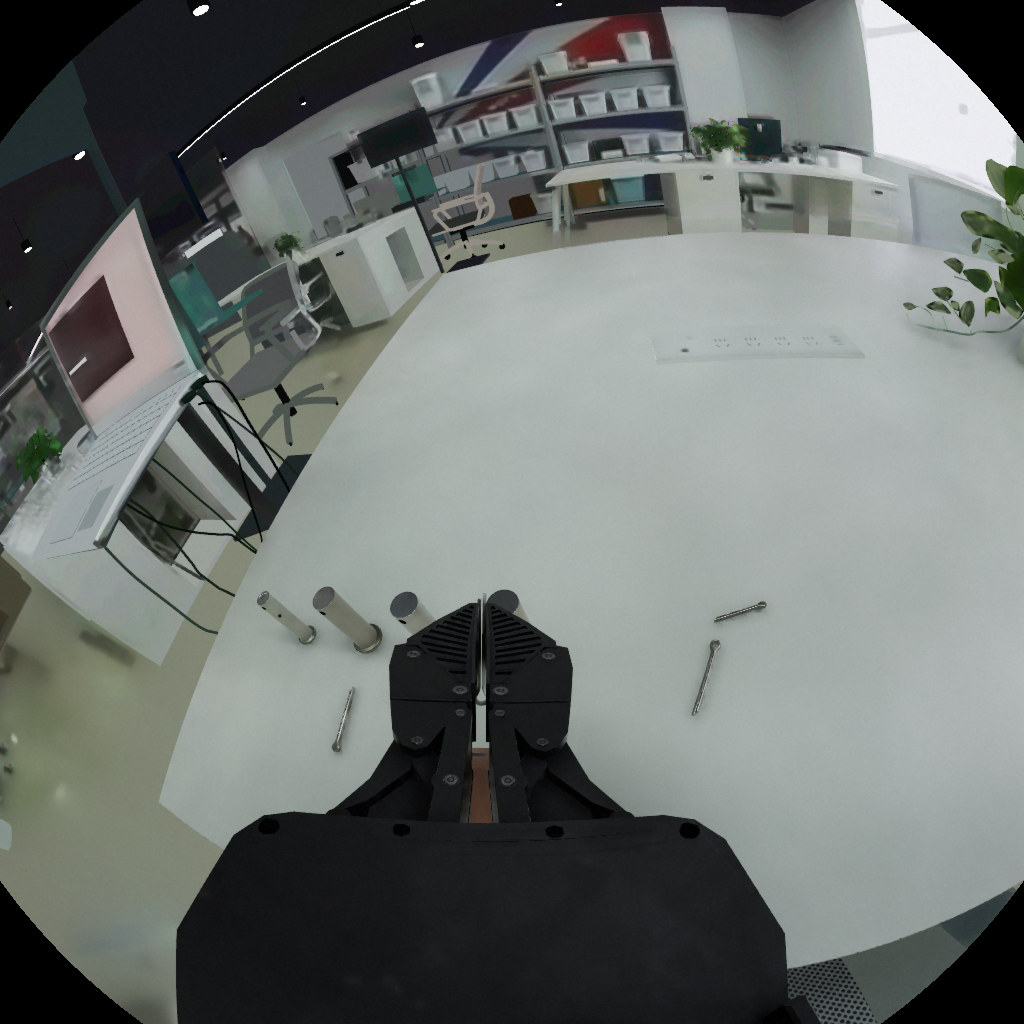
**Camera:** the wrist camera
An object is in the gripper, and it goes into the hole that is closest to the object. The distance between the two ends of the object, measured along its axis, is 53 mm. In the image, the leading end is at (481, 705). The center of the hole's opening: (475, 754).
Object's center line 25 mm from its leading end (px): (481, 653)
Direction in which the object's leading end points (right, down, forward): [-0.01, 0.98, -0.18]
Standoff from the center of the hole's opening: 24.8 mm
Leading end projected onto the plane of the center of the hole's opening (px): (481, 755)
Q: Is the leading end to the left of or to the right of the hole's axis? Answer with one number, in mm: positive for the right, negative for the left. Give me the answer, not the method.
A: 2.9
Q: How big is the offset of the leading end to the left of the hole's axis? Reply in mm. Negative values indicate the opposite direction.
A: -2.9
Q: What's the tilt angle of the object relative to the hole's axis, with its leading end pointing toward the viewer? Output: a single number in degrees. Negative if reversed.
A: -3
